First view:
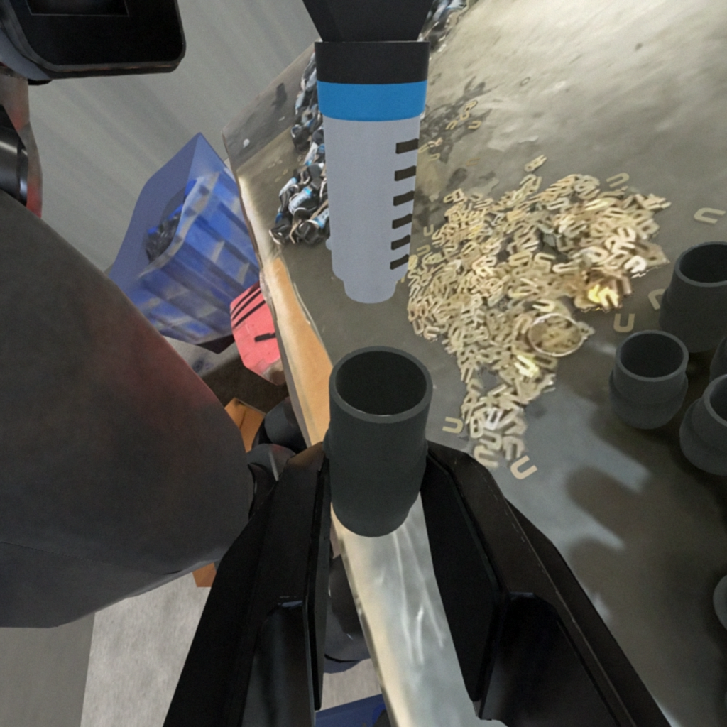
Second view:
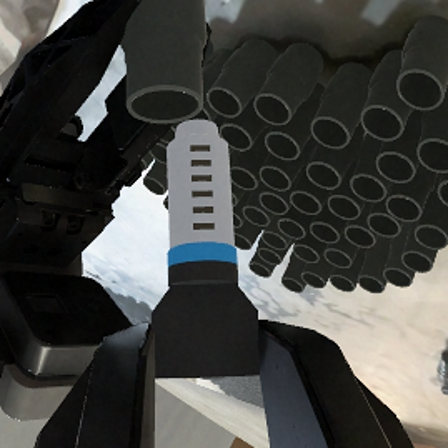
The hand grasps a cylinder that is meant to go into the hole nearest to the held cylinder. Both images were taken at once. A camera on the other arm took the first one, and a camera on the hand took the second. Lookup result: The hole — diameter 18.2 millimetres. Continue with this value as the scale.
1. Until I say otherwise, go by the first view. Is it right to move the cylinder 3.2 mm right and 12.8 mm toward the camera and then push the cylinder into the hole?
Yes. It's already straight, so go ahead.
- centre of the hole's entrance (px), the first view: (381, 378)
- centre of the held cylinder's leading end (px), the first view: (369, 290)
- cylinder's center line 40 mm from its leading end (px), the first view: (372, 21)
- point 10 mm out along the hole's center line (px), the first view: (383, 339)
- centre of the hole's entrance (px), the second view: (164, 107)
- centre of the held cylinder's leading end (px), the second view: (196, 129)
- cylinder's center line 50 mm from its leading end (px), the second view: (205, 340)
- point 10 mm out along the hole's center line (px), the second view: (165, 140)
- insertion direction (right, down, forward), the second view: [-0.03, -0.99, 0.14]
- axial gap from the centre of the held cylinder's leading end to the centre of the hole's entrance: 12.4 mm
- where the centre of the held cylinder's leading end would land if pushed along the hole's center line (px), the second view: (194, 86)
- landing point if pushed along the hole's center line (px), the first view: (368, 337)
